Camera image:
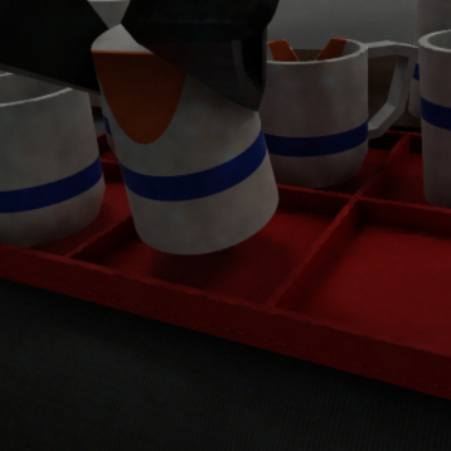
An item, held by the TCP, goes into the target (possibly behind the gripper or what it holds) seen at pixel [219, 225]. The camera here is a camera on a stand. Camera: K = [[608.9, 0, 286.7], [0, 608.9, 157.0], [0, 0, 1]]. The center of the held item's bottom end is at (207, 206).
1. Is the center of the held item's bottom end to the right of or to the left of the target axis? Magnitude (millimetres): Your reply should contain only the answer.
3.7 mm left

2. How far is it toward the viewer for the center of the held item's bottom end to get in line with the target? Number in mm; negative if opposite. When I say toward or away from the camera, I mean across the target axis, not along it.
-1.3

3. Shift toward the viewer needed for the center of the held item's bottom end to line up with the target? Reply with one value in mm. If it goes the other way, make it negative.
-1.3
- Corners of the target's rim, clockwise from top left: (67, 258), (191, 174), (351, 197), (263, 304)

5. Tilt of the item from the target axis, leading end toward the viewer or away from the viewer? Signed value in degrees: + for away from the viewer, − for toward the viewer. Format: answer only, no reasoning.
+10
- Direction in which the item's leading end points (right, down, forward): [0.13, 0.84, 0.53]
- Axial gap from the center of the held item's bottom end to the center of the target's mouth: 9.1 mm
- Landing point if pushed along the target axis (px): (209, 228)

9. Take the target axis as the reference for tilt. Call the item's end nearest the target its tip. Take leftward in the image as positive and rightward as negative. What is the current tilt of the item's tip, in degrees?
-6°
